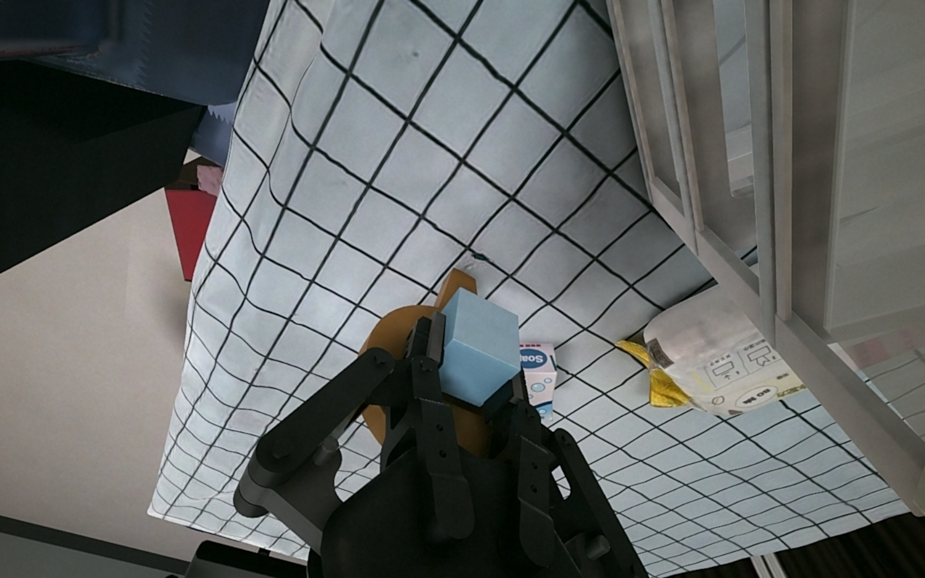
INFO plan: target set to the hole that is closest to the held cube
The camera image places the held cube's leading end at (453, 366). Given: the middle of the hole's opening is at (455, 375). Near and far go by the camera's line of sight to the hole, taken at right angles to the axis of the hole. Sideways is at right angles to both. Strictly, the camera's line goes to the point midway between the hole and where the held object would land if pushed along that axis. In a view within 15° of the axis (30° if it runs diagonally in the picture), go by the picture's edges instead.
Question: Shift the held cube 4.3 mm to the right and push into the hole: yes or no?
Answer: No. Tilt the held cube's rear end 4° away from the viewer, pivoting on its leading end. Then make that move, and slide it straight in.
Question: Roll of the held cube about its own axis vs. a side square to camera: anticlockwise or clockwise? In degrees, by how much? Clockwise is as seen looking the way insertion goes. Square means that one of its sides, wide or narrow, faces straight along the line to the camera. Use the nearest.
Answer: Anticlockwise, 27°
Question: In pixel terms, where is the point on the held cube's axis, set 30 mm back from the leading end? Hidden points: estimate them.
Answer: (483, 332)
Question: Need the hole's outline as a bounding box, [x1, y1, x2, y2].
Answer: [420, 336, 484, 417]
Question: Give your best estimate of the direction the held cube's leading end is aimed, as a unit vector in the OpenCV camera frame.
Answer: [-0.50, 0.65, 0.58]
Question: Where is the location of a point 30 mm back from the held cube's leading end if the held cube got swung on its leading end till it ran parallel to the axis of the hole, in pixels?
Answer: (484, 330)
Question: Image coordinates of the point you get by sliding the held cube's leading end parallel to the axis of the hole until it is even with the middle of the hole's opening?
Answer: (449, 369)
